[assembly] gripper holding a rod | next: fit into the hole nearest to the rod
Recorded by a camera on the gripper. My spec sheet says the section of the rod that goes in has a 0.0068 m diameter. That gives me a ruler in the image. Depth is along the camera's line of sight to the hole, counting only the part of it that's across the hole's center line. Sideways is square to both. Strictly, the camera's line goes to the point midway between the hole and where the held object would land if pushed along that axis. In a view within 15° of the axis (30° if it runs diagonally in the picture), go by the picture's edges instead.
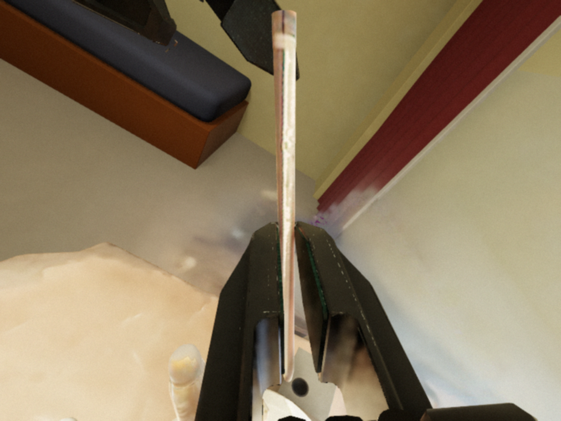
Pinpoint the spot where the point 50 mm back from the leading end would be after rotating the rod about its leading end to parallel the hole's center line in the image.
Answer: [307, 319]
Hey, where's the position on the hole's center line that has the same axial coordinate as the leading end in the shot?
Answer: [301, 384]
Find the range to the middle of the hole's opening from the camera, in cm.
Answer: 17.5 cm
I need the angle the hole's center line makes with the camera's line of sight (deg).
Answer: 31°
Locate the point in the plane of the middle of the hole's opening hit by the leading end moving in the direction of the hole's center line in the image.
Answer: [287, 379]
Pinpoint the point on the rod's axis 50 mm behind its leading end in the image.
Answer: [287, 316]
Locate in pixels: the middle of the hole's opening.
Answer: [300, 387]
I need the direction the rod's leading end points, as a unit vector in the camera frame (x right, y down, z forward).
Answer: [0.02, 0.91, 0.42]
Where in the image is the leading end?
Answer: [288, 377]
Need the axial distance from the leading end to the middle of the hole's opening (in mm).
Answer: 2 mm
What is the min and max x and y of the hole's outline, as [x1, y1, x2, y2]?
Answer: [293, 379, 307, 395]
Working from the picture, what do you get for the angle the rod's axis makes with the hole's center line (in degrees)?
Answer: 11°
